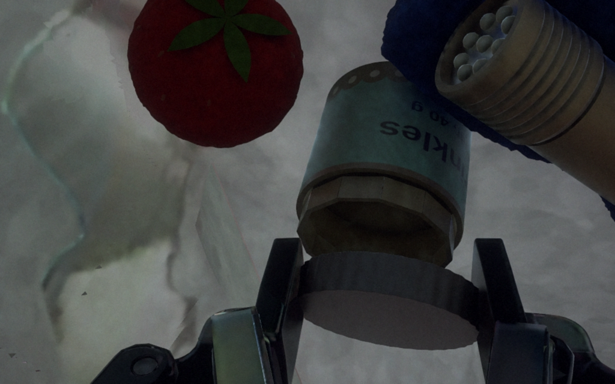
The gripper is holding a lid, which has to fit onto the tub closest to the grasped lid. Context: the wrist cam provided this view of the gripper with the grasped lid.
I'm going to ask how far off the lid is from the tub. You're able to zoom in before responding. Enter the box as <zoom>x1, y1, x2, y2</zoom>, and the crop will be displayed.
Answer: <zoom>220, 44, 560, 384</zoom>
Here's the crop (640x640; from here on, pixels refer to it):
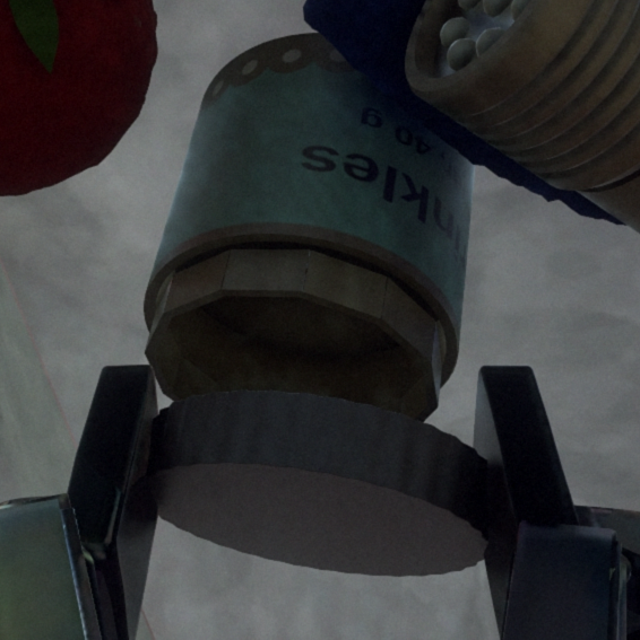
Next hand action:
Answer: Tilt the lid's tail end 10 degrees to the near side, pivoting on its leading end. Move the lid 6.1 mm left and 4.6 mm to the near side. Then push it straight on.
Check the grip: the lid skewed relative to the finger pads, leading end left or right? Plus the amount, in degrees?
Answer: 9 degrees right
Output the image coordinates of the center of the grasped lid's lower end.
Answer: (318, 458)
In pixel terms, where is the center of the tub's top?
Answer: (288, 380)
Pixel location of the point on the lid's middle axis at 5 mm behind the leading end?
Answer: (313, 492)
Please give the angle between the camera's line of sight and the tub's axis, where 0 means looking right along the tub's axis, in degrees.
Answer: 58
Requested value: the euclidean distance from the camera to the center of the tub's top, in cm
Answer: 17.1 cm
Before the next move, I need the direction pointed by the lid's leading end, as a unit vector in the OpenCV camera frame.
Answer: [0.20, -0.88, 0.44]
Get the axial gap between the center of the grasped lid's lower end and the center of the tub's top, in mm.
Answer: 9.1
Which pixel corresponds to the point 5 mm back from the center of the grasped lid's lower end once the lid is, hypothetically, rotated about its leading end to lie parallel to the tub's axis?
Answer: (313, 489)
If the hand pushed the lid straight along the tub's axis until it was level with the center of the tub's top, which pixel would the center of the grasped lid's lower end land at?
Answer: (327, 404)
